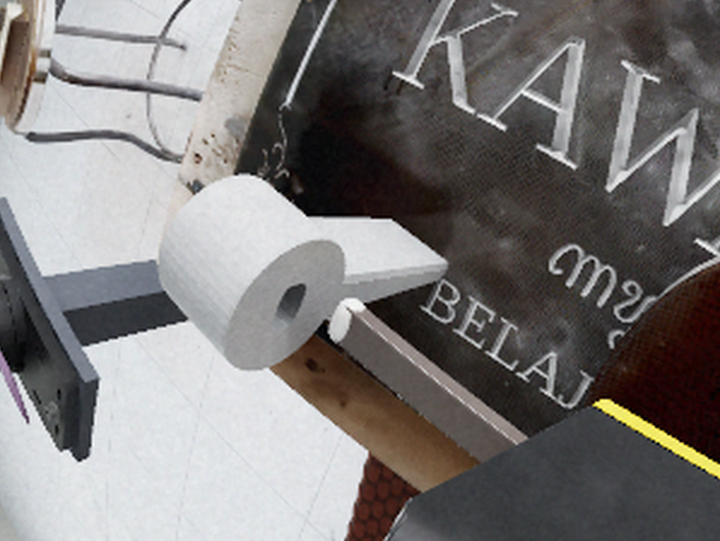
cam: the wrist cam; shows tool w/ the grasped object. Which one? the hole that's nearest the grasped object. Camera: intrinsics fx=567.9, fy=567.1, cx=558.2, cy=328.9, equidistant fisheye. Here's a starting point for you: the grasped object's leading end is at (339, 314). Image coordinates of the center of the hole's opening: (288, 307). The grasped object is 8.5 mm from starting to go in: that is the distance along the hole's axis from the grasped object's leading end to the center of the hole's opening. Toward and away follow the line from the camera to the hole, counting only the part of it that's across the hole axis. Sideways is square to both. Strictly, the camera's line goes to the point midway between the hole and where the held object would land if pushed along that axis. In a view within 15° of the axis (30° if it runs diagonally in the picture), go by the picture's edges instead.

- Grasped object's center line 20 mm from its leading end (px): (412, 376)
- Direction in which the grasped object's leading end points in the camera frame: [-0.80, -0.58, 0.16]
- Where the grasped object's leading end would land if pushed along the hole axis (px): (311, 290)
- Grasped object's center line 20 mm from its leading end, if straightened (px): (413, 377)
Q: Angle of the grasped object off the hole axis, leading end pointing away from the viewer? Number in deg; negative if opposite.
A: 2
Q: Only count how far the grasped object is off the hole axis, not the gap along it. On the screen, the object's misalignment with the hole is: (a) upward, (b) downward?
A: (a) upward
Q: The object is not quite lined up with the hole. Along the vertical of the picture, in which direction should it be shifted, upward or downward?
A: Downward
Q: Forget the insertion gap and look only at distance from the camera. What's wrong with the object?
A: Too far from the camera.
